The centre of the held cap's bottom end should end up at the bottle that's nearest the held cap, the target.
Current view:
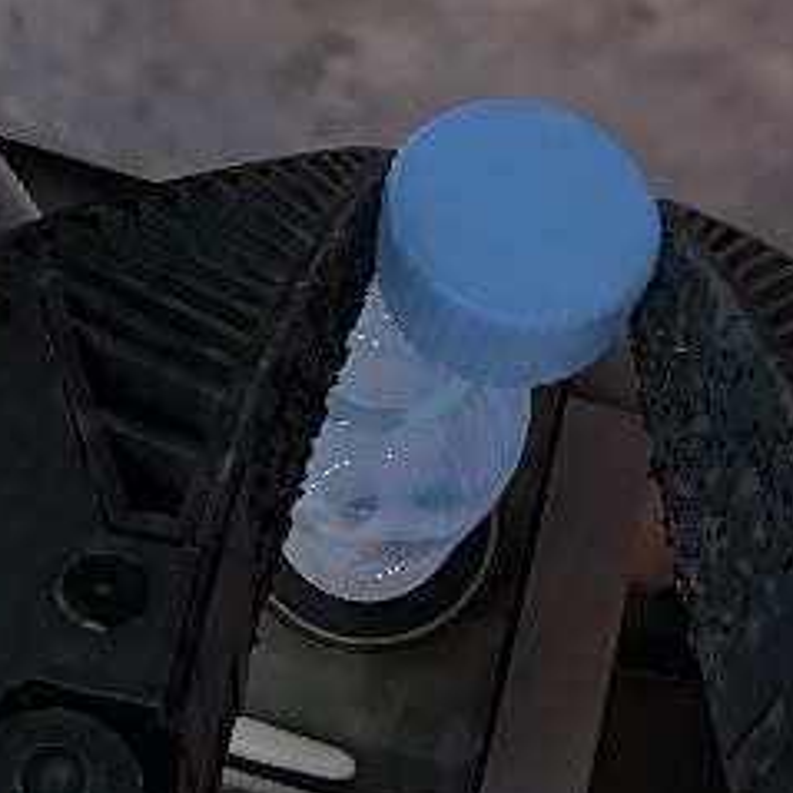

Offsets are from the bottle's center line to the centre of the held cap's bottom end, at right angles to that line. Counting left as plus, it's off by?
-13.8 mm
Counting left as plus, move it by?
13.8 mm
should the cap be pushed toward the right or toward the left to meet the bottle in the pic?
toward the left
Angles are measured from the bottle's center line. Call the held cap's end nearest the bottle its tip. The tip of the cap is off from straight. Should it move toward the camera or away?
away
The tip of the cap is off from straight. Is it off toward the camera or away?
toward
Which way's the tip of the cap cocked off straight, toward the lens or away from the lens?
Toward
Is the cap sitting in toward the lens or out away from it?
in
